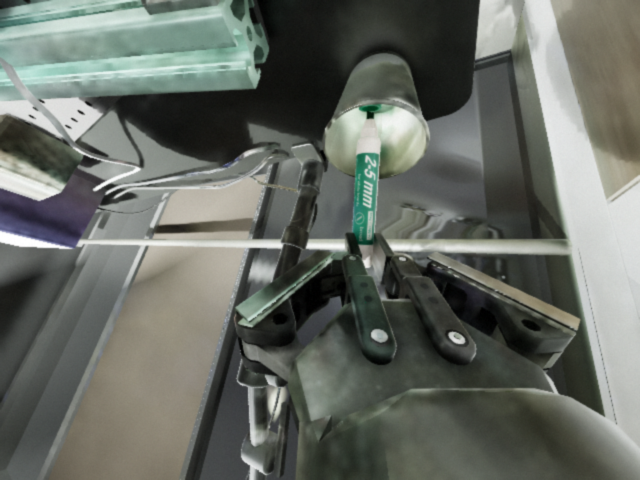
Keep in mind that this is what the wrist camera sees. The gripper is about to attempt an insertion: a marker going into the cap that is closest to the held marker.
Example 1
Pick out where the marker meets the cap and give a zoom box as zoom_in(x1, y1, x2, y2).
zoom_in(330, 60, 430, 160)
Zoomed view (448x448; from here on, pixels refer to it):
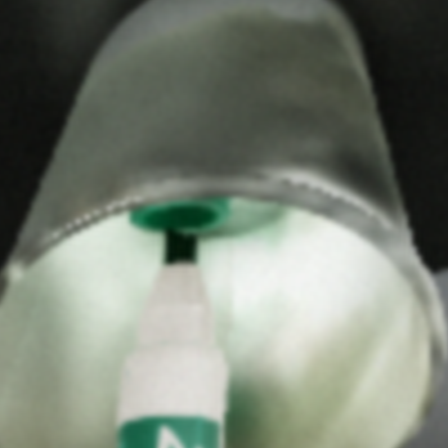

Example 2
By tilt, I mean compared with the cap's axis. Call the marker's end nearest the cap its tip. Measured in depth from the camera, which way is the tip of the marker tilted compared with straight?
Away from the camera

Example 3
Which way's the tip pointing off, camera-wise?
Away from the camera.

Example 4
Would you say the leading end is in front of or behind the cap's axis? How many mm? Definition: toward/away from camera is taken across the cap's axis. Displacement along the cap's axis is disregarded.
4.0 mm in front

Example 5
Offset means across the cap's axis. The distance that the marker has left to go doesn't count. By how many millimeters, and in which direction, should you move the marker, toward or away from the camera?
4.0 mm away from the camera

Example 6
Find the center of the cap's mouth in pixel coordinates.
x=180, y=218

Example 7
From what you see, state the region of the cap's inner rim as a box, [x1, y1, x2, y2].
[141, 205, 219, 230]

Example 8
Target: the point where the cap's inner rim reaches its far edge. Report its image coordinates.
x=179, y=230

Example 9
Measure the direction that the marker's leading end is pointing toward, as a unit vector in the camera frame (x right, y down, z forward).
[0.04, -0.99, -0.12]

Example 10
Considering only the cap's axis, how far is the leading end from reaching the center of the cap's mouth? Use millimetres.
2.7 mm
